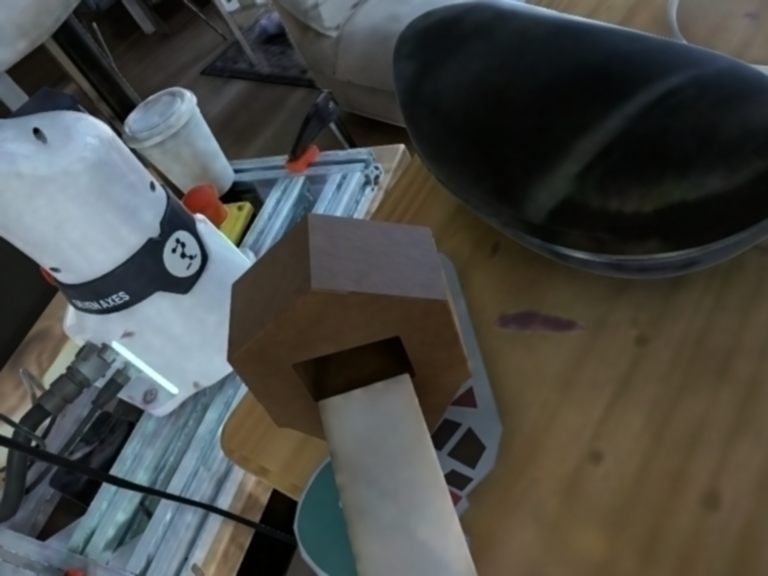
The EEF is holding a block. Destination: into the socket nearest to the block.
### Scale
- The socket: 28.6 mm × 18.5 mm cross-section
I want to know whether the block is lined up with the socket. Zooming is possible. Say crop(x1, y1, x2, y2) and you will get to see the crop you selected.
crop(200, 236, 540, 576)
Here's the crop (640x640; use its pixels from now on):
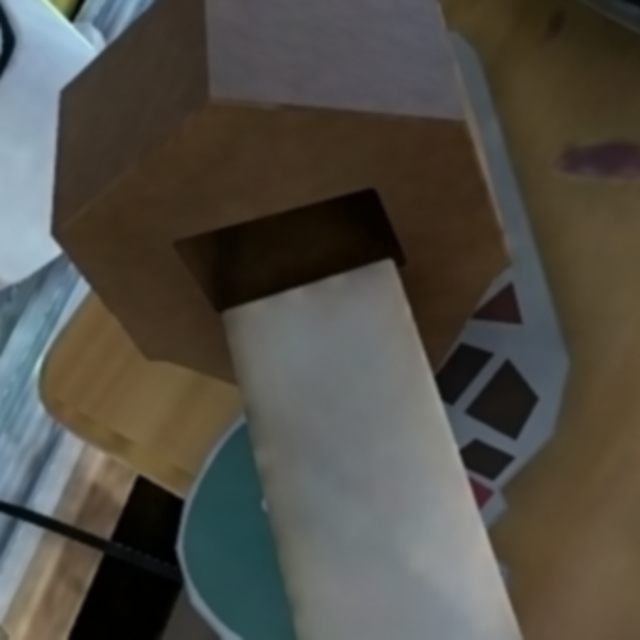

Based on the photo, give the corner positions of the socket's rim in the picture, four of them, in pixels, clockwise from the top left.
(170, 241), (374, 186), (408, 264), (217, 314)

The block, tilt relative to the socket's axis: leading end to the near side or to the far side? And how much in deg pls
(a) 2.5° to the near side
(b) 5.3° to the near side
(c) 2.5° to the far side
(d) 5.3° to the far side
b

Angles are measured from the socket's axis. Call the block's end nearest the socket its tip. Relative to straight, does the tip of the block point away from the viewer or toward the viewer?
toward

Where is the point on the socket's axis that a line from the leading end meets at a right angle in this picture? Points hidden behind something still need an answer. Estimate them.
(295, 282)

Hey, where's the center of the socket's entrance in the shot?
(292, 253)

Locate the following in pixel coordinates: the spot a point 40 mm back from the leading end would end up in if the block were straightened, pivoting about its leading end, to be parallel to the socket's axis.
(347, 590)

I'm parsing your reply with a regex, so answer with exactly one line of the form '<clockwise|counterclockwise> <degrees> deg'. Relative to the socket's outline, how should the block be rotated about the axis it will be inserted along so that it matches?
counterclockwise 5.9 deg

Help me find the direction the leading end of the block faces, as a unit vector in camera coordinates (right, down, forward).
[-0.26, -0.75, 0.61]

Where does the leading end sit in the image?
(315, 306)

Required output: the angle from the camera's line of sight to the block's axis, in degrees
61.0°

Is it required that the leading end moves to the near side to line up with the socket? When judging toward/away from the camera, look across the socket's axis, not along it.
Yes

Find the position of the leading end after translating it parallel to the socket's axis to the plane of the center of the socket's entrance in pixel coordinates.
(311, 277)

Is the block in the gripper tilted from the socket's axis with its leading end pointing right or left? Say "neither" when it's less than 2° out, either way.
Left

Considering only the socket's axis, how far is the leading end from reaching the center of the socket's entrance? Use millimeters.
4.9 mm
